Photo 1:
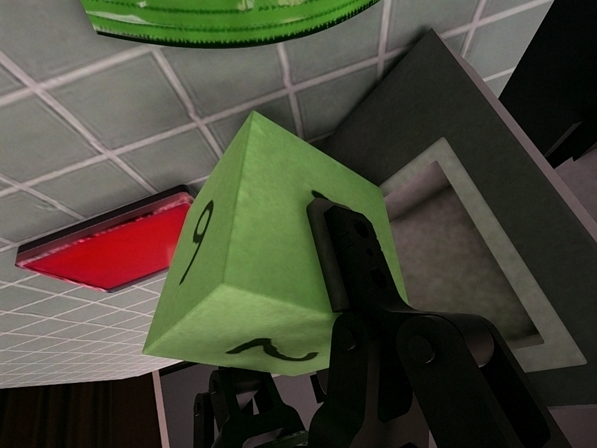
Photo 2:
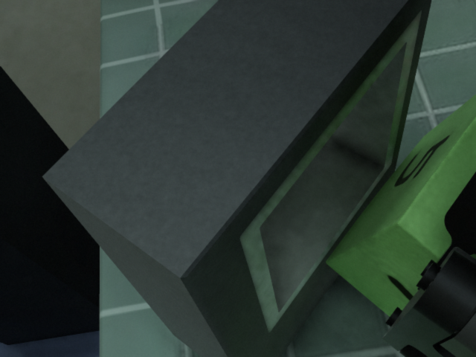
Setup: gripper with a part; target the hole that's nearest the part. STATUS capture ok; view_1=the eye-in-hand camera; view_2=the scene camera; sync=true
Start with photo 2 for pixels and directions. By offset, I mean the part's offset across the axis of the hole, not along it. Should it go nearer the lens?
Yes
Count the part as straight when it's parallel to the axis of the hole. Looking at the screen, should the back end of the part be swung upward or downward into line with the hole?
upward
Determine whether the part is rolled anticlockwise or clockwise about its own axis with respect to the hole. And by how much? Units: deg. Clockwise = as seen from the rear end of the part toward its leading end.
anticlockwise, 1.4°
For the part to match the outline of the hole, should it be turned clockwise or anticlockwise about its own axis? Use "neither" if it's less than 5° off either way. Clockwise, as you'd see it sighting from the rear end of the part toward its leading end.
neither
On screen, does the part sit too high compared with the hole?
Yes
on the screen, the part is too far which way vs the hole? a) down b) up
b
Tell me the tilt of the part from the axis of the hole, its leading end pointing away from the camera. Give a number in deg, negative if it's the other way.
-16.2
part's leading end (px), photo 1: (339, 283)
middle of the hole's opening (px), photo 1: (401, 275)
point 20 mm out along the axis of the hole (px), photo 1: (374, 277)
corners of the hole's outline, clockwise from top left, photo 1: (326, 238), (437, 159), (546, 344), (371, 375)
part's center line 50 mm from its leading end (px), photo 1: (247, 250)
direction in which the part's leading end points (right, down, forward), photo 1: [0.81, 0.37, 0.46]
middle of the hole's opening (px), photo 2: (336, 190)
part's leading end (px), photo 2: (411, 167)
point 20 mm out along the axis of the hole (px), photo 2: (390, 221)
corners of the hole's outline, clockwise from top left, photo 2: (407, 40), (384, 168), (278, 313), (259, 226)
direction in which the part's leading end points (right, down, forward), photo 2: [-0.76, -0.64, 0.10]
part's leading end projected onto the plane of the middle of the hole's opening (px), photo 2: (374, 147)
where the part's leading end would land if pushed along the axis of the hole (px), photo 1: (359, 281)
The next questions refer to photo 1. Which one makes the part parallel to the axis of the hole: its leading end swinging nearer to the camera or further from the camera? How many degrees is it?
further, 3.7°
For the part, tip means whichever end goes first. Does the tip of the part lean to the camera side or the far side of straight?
It leans to the camera side, by 3.7°.
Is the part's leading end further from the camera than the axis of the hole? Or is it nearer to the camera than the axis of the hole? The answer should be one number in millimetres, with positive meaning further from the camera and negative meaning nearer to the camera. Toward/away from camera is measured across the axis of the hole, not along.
25.3
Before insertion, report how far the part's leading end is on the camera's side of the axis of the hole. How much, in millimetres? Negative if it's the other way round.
-25.3
